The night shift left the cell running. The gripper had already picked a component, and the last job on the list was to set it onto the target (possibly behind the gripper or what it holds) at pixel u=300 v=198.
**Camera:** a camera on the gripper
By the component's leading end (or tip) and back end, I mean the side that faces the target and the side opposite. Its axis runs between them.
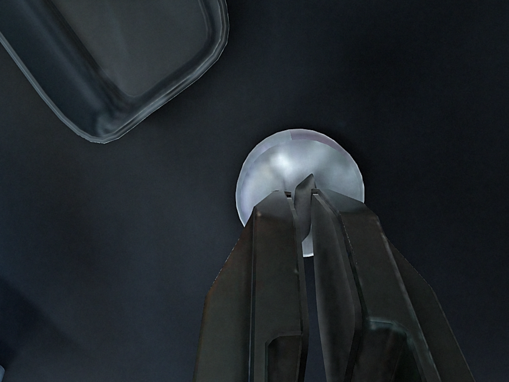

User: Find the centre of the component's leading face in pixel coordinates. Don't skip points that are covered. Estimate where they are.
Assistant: [303, 208]

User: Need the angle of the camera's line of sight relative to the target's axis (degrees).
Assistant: 16.2°

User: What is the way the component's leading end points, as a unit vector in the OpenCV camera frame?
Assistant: [0.01, 0.06, 1.00]

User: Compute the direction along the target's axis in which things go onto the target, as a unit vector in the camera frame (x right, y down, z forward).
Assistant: [0.03, -0.25, 0.97]

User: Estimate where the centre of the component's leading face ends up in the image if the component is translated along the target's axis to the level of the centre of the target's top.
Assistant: [301, 200]

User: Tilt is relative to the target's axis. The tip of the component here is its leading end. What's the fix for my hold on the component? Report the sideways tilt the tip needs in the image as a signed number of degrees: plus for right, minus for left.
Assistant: 6.0°

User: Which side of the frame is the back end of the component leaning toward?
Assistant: Right

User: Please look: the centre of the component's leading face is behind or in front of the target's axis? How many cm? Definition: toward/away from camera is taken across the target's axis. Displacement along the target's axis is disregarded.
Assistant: Behind, 0.06 cm

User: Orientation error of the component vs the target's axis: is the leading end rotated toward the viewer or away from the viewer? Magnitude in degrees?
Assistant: Away, 17.0°

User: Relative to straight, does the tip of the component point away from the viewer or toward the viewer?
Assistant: away
